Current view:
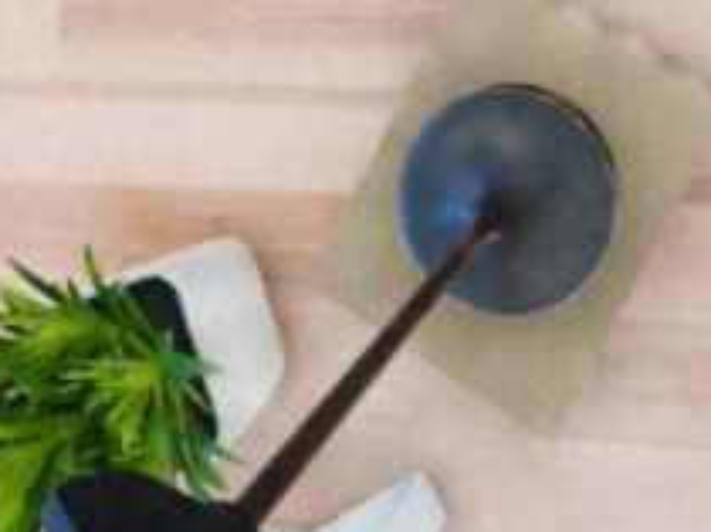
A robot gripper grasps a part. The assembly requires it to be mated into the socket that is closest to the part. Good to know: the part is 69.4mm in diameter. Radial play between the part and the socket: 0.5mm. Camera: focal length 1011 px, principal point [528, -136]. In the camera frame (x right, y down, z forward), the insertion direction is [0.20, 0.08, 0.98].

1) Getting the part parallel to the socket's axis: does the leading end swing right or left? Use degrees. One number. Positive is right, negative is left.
+1

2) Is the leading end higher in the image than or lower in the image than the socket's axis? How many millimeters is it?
Higher, 3.4 mm
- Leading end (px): [506, 199]
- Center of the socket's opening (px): [516, 186]
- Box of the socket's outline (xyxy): [419, 83, 617, 292]
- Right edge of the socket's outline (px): [618, 191]
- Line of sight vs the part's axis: 18°

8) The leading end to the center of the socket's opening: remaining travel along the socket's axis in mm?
Can't tell exactly at this size: probably 6 to 43 mm. A closer look would help.
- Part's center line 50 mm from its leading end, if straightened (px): [463, 244]
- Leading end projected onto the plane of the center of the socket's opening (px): [526, 177]
